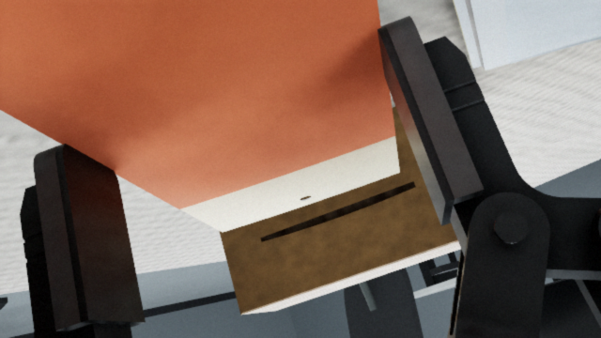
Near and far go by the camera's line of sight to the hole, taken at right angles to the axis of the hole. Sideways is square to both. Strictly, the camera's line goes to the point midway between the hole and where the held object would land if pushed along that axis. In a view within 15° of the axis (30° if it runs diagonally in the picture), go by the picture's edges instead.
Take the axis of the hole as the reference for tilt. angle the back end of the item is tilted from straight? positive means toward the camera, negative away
+3°

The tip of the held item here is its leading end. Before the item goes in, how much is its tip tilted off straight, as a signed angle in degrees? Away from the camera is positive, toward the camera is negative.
+3°

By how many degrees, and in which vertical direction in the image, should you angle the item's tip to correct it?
8° up
